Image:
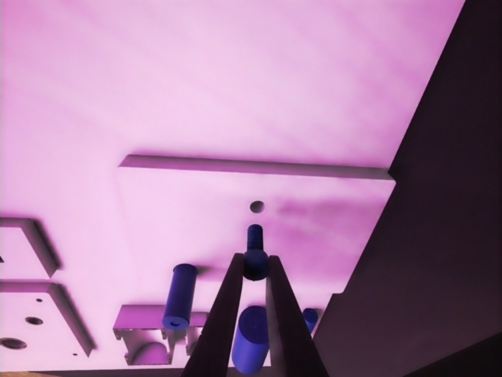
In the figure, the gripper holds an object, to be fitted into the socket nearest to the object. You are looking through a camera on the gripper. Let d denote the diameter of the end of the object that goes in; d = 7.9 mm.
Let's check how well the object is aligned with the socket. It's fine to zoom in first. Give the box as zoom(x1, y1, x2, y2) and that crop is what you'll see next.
zoom(200, 190, 300, 290)
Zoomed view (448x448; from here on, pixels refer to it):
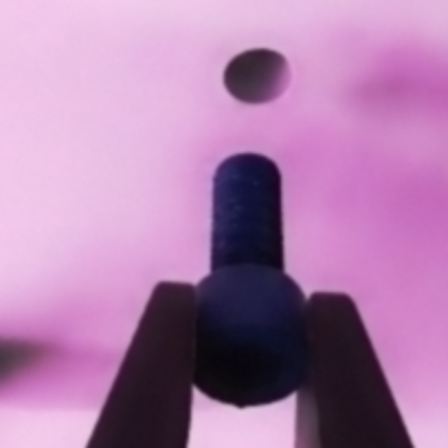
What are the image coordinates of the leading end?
[247, 175]
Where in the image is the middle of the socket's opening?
[258, 77]
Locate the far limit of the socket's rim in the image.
[261, 103]
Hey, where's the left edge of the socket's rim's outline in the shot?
[224, 80]
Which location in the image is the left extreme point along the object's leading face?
[213, 177]
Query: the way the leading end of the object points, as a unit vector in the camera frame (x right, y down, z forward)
[0.01, -0.53, 0.84]
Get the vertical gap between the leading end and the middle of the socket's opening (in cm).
1.55 cm
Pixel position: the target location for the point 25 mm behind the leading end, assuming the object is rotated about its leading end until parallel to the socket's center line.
[263, 349]
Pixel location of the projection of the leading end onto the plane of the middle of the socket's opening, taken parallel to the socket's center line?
[239, 91]
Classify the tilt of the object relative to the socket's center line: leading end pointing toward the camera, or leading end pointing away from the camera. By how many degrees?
Away, 2°
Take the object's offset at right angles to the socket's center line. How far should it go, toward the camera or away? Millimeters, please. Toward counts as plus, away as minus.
+2.1 mm
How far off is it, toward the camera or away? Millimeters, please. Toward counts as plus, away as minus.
-2.1 mm
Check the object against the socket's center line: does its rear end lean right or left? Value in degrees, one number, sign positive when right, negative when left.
-3
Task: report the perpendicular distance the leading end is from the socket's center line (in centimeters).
0.34 cm
